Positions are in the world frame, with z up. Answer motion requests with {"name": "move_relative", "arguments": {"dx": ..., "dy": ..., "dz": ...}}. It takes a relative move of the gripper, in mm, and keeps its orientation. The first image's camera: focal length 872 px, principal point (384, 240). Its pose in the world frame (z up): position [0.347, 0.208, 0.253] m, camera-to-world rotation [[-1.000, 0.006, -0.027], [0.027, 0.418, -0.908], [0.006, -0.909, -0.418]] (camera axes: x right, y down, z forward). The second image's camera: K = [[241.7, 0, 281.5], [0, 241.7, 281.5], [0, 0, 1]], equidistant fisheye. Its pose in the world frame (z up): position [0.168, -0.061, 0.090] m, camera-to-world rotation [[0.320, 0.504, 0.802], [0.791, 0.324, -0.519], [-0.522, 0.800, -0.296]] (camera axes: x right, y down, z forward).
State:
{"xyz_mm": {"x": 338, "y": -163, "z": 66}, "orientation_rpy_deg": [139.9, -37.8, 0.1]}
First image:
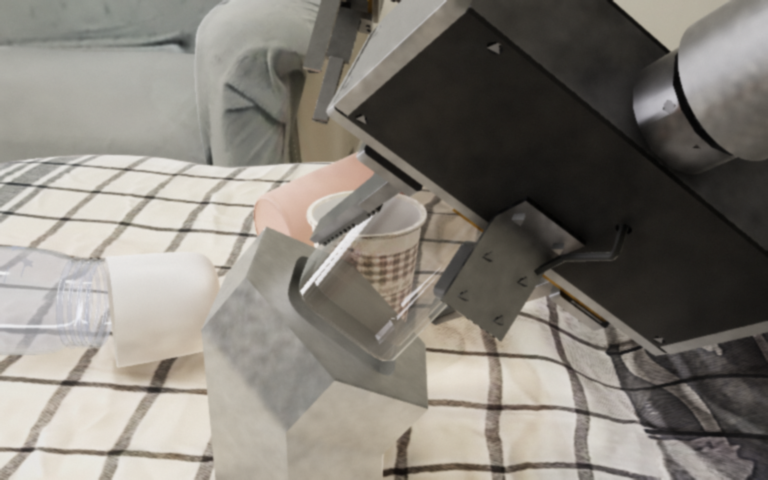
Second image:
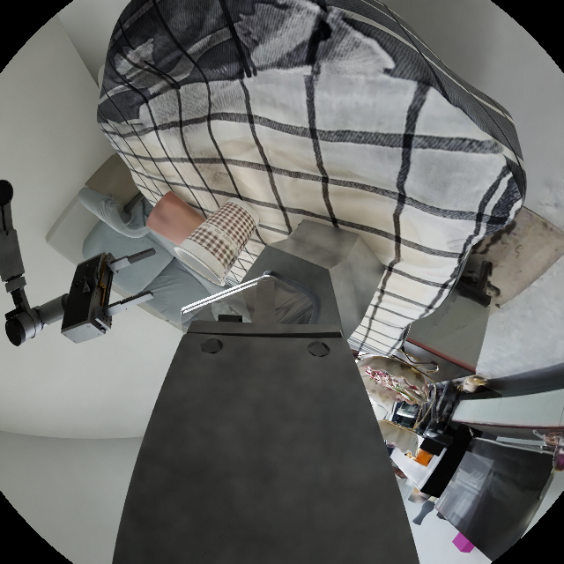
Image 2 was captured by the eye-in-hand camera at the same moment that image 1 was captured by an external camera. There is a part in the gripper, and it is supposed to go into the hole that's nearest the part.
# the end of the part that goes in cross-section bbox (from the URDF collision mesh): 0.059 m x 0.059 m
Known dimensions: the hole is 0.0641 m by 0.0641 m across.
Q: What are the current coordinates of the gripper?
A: {"x": 338, "y": -163, "z": 66}
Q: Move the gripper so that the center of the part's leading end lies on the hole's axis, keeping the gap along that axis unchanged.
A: {"name": "move_relative", "arguments": {"dx": 0, "dy": 1, "dz": 0}}
